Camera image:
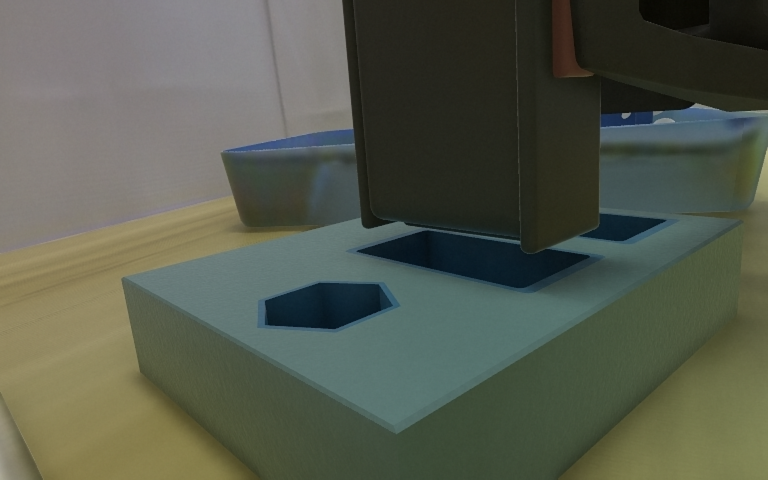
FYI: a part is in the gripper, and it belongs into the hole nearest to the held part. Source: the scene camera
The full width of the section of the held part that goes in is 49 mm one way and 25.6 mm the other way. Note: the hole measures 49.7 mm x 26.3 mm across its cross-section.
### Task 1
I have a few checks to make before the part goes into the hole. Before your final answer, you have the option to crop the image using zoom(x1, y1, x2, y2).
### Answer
zoom(240, 0, 660, 420)
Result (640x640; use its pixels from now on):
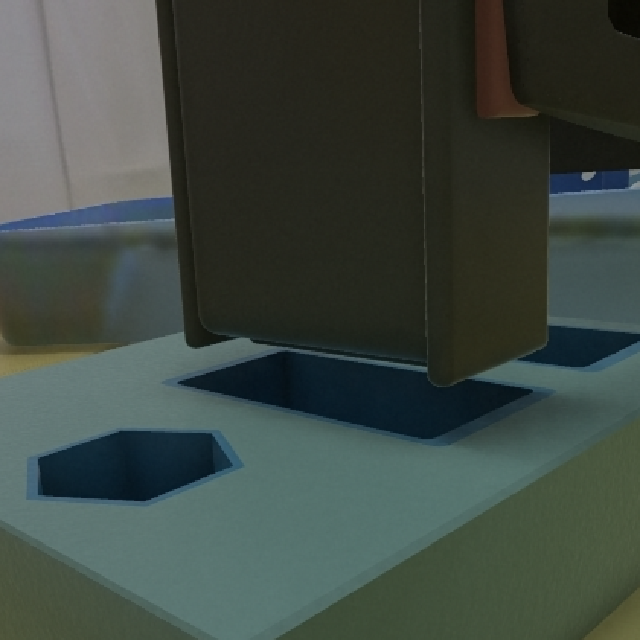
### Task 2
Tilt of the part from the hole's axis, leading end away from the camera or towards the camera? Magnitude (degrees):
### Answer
towards, 1 deg
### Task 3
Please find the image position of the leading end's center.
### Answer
[352, 355]
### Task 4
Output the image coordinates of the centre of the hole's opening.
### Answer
[341, 386]
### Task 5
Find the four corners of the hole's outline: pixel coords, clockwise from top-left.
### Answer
[173, 383], [283, 350], [537, 389], [429, 440]
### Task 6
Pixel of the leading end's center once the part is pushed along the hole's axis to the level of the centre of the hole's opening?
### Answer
[354, 388]
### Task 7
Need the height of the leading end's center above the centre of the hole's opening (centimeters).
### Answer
0.52 cm
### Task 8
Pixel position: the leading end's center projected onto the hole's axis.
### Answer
[340, 353]
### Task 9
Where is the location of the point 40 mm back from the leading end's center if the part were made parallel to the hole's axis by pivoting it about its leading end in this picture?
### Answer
[340, 75]
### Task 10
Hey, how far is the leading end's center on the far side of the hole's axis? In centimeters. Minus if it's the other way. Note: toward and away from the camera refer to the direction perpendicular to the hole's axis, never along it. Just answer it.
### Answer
-0.17
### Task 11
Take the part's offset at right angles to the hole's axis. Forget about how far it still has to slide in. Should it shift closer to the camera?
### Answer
No
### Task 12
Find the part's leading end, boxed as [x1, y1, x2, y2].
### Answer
[186, 327, 547, 398]
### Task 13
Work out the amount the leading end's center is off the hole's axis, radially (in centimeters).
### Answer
0.26 cm
